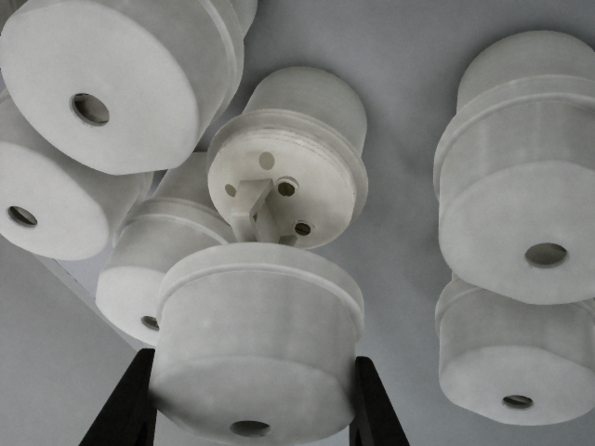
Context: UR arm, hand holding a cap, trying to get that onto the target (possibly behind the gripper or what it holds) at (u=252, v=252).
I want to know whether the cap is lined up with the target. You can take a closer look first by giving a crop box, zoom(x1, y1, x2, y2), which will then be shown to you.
zoom(110, 106, 450, 446)
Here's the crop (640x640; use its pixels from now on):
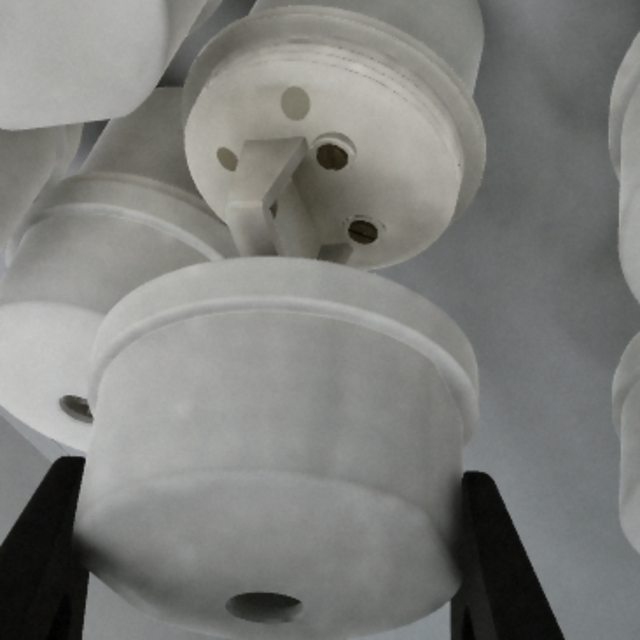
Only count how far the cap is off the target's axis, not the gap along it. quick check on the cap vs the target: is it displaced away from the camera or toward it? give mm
away from the camera, 1 mm
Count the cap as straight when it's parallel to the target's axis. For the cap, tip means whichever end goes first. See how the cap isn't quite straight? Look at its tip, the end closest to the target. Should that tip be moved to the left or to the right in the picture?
Right
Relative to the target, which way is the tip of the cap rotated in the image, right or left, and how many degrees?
Left, 11 degrees
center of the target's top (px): (268, 276)
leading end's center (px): (286, 375)
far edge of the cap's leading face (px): (253, 464)
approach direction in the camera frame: [0.22, -0.71, 0.67]
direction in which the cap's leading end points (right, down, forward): [0.03, -0.75, 0.66]
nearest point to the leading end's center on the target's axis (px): (239, 356)
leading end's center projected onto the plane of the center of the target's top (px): (312, 294)
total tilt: 11°
